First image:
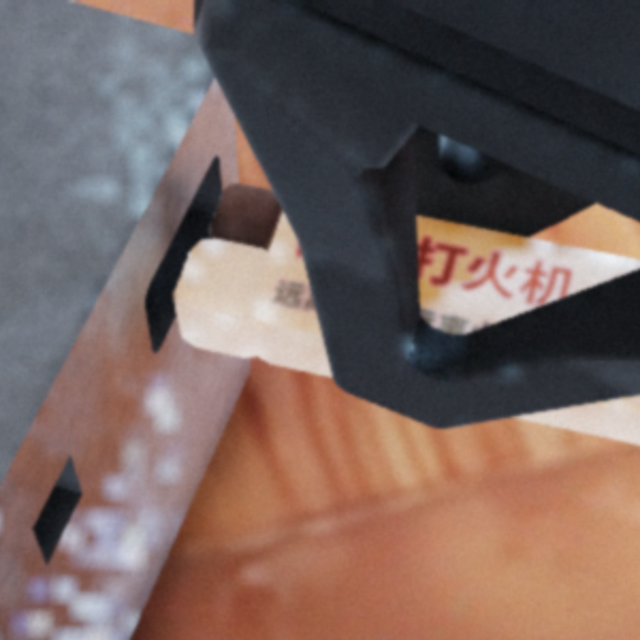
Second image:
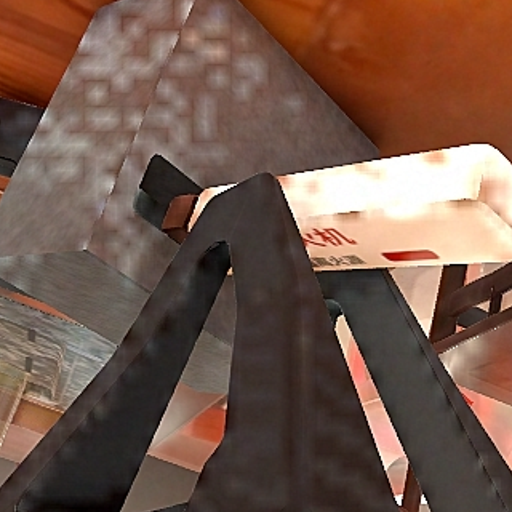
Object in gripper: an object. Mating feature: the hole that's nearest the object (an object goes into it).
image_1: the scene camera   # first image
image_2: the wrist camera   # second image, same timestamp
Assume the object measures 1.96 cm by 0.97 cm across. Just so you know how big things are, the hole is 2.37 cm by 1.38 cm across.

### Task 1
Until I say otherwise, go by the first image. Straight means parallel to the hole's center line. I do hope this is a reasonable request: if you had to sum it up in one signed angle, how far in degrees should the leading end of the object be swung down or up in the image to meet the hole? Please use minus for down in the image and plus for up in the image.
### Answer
+5°

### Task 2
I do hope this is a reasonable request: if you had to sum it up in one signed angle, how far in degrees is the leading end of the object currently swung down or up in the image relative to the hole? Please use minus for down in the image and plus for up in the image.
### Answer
-5°

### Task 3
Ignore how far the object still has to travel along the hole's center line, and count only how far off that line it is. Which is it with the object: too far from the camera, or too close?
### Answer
Too close to the camera, 5.7 mm.

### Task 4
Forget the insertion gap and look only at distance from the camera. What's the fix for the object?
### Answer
Move it away from the camera.
